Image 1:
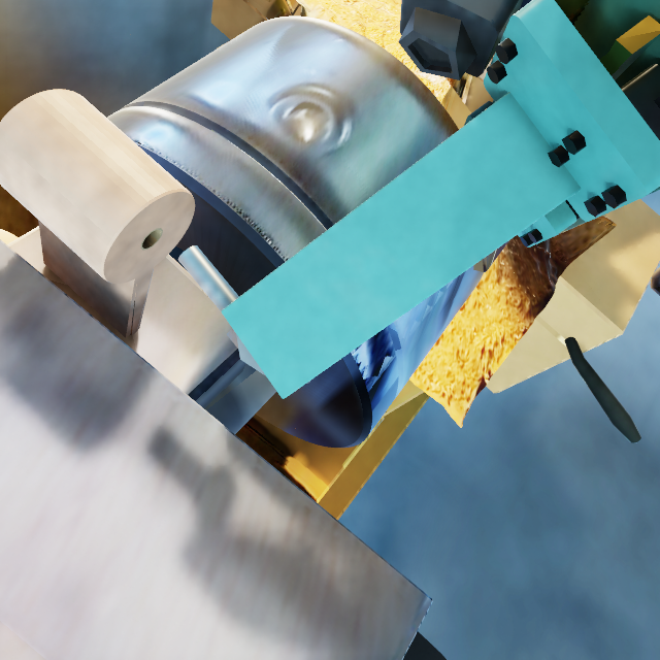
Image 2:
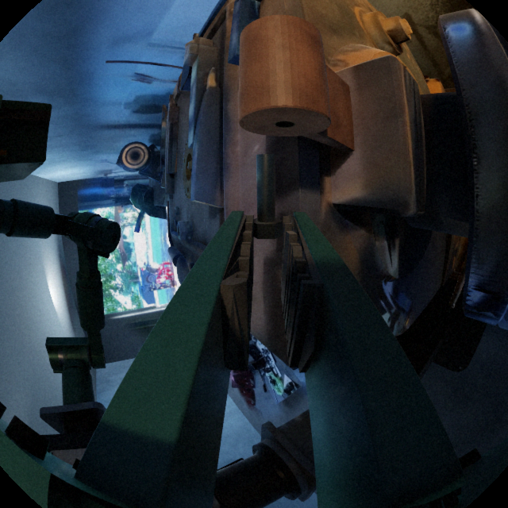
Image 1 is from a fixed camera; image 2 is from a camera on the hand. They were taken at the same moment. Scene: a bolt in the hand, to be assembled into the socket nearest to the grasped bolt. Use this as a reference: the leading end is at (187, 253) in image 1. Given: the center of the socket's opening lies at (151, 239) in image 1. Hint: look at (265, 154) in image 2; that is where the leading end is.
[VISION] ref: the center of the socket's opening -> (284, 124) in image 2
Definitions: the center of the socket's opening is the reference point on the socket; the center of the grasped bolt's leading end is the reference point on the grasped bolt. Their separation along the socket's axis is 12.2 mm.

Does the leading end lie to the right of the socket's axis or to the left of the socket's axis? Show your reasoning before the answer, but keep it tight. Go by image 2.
Leading end at (265, 154), socket at (284, 124)
Gap along the axis ≈ 12.2 mm
Pushed straight in, it lands at (265, 119)
Its miss has a component of 19.4 px left
Scale that way ≈ 2.98 px/mm
Offset = 19.4 / 2.98 = 6.5 mm
Answer: Left
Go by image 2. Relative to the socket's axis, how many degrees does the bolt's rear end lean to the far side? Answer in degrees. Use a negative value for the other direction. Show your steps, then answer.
If it were straight, the bolt would be seen about 78° from end-on
It's seen about 87° from end-on
Its rear end leans 87 - 78 = 9° to the far side, so its leading end points to the near side
Answer: +9
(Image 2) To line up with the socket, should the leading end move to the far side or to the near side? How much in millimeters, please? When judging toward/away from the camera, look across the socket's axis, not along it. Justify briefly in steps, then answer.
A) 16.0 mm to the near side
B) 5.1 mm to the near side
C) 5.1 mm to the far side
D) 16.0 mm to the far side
Image 2: leading end at (265, 154), socket at (284, 124)
Image 1: leading end at (187, 253), socket at (151, 239)
Let g be the gap along the axis, d the offset away from image 2's camera, and s the offset to the right in image 2
s ≈ -6.5 mm
In image 2 it looks 9.8 mm out along the axis: 0.94 g + 0.33 d + 0.01 s = 9.8
In image 1 it looks -3.3 mm across the axis (down is positive): 0.97 d - 0.25 s = -3.3
Solving: g = 12.3 mm, d = -5.1 mm
Answer: C
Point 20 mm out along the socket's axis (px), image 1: (207, 289)
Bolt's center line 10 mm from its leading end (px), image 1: (213, 284)
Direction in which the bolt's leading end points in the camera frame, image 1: [-0.64, -0.77, 0.02]
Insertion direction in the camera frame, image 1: [-0.75, -0.67, 0.04]
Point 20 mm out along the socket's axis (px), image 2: (285, 179)
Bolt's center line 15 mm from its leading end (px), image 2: (266, 200)
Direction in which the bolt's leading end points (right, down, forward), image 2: [-0.02, -0.93, -0.37]
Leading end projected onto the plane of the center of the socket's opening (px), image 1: (151, 220)
